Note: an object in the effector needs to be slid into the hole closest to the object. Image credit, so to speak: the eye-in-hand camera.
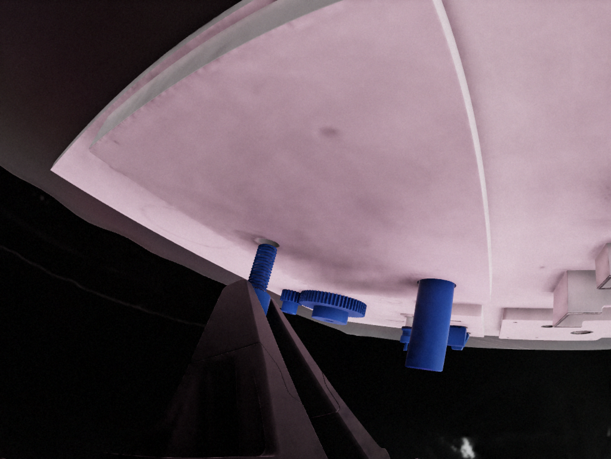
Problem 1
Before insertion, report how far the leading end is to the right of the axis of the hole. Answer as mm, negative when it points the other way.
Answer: 0.3
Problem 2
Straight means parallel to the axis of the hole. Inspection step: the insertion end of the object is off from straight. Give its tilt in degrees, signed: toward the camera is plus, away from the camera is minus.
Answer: -11°
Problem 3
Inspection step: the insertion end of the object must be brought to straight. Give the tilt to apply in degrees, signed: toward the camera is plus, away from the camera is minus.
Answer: 11°
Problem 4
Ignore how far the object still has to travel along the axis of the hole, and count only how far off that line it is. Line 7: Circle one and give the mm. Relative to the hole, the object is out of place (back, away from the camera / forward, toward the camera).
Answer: Back, away from the camera, 2.6 mm
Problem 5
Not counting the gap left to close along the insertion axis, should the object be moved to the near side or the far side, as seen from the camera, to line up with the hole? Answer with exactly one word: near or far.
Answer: near
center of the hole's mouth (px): [268, 243]
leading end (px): [267, 248]
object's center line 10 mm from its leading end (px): [261, 270]
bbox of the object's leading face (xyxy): [258, 243, 277, 253]
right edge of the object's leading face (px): [277, 251]
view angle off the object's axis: 63°
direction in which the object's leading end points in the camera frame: [0.19, -0.83, 0.53]
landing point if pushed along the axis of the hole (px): [268, 245]
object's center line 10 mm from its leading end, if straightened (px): [261, 271]
